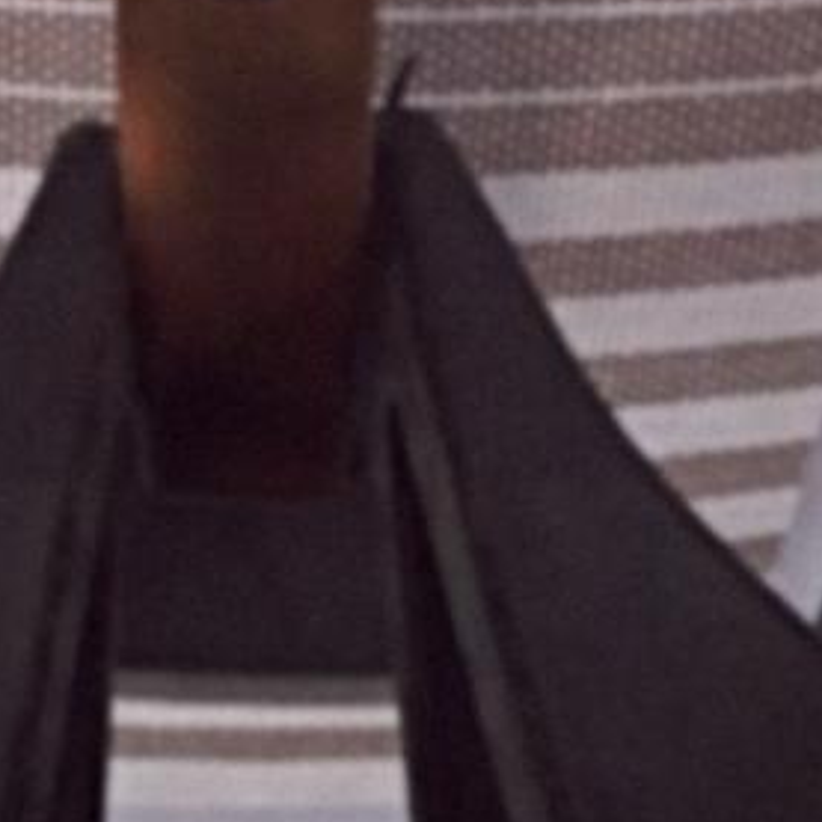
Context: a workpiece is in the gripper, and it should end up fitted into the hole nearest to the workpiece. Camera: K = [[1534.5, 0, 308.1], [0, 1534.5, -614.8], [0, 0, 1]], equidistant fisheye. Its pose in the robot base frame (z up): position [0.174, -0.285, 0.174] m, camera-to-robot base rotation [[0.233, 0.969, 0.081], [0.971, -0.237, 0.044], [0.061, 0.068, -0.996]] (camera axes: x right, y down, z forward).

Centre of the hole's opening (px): (273, 415)
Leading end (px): (245, 452)
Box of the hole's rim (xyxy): [176, 347, 368, 481]
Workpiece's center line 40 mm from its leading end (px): (253, 132)
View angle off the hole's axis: 15 deg
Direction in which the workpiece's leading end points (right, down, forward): [-0.04, 0.93, 0.36]
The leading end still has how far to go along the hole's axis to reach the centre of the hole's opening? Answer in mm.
Can't tell exactly from nearly end-on: probably 9 to 24 mm. A side view would help.
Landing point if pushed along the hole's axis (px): (244, 490)
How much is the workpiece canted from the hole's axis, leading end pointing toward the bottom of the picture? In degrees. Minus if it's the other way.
+15
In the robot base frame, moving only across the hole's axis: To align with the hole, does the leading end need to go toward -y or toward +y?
+y
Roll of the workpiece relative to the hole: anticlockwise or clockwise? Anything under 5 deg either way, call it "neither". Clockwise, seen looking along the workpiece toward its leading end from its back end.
neither
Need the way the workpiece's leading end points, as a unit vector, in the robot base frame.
[0.92, -0.24, -0.30]
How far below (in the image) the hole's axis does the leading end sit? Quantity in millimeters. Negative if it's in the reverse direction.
+7
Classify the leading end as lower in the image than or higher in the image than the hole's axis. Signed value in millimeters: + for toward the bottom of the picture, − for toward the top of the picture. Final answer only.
+7
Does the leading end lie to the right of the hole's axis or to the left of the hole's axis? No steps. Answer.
Left
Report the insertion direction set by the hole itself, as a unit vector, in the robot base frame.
[0.81, -0.20, -0.55]
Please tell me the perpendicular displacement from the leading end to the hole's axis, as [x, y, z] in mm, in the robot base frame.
[-3.1, 3.5, -5.9]
